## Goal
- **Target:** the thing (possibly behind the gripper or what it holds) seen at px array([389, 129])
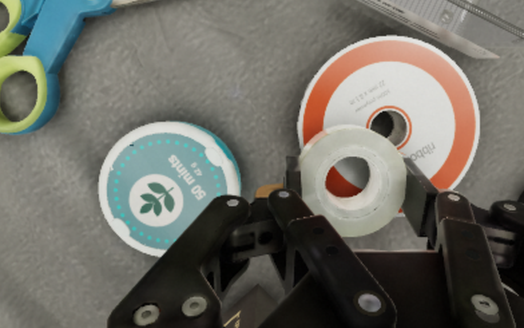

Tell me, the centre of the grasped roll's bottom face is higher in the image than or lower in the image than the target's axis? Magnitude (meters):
Lower, 0.0226 m

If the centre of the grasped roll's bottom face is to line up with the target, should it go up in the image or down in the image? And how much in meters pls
Up, 0.0226 m

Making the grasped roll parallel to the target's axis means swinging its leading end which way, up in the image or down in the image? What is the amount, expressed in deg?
Down, 1°

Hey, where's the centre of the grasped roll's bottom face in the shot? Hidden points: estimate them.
x=348, y=172

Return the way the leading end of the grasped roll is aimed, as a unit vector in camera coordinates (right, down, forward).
[-0.04, -0.11, 0.99]

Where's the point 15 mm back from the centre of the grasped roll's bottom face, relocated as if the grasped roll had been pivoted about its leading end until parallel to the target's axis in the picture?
x=354, y=179

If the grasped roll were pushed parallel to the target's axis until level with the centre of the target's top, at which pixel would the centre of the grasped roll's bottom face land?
x=347, y=170
